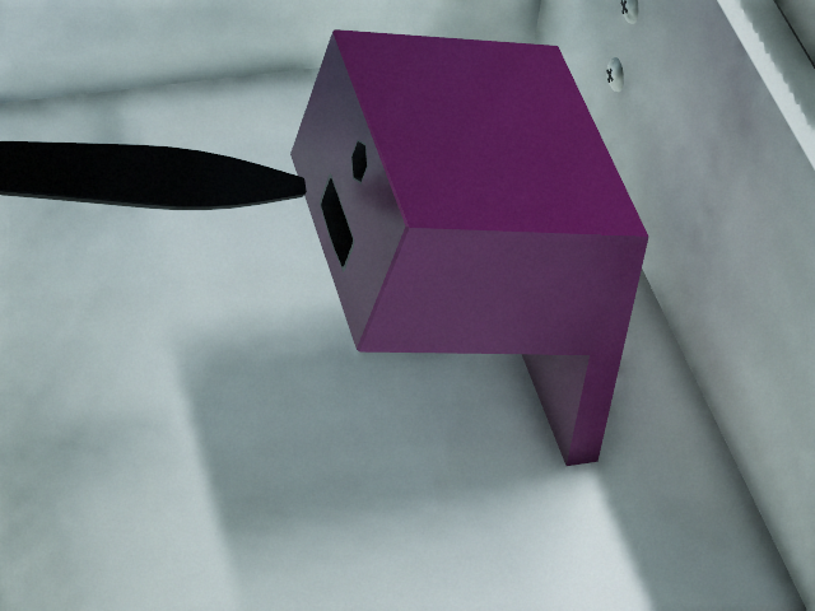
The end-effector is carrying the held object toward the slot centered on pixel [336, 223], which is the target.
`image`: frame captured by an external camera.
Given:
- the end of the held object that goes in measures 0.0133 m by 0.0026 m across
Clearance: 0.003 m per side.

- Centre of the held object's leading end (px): (304, 187)
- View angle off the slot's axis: 69°
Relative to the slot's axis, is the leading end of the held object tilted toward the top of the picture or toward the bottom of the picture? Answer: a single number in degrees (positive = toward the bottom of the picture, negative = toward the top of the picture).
0
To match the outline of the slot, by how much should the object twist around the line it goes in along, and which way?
Anticlockwise, 22°.
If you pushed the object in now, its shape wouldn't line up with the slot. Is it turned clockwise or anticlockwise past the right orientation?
It's turned clockwise past it.
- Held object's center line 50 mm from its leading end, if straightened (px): (64, 176)
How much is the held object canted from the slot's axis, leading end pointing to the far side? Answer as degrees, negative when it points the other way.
3
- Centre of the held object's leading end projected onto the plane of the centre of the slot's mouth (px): (335, 188)
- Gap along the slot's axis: 6.8 mm
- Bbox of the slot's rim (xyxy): [321, 178, 352, 266]
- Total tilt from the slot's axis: 3°
